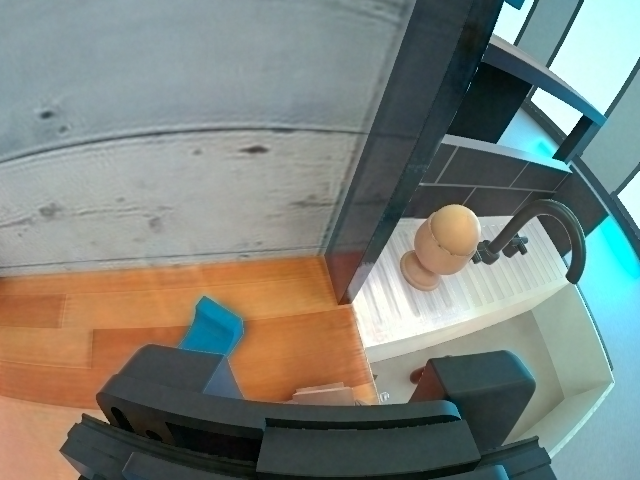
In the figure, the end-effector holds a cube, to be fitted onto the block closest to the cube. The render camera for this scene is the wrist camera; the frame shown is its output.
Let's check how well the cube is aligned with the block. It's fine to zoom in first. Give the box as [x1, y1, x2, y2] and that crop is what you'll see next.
[270, 340, 400, 470]
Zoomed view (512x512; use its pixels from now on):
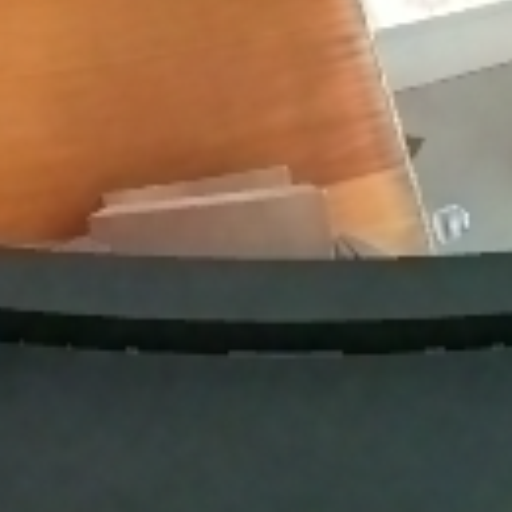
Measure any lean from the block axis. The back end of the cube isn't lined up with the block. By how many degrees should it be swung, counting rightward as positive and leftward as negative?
+13°
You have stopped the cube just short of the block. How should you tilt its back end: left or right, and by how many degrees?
Right, 13°
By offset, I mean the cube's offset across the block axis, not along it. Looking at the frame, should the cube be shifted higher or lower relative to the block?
Higher
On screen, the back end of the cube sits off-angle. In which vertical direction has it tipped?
Down
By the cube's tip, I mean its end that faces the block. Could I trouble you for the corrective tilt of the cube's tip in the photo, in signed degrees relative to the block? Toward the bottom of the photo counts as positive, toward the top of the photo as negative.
+9°
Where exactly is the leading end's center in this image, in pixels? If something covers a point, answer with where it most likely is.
(222, 289)
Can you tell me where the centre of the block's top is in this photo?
(213, 267)
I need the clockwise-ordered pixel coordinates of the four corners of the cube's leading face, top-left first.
(111, 205), (310, 183), (334, 367), (132, 390)
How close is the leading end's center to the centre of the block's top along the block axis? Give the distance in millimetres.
Hard to tell when looking along the axis: roughly 2 to 21 mm. A look from the side would help.
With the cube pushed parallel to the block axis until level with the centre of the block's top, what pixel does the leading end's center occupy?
(210, 291)
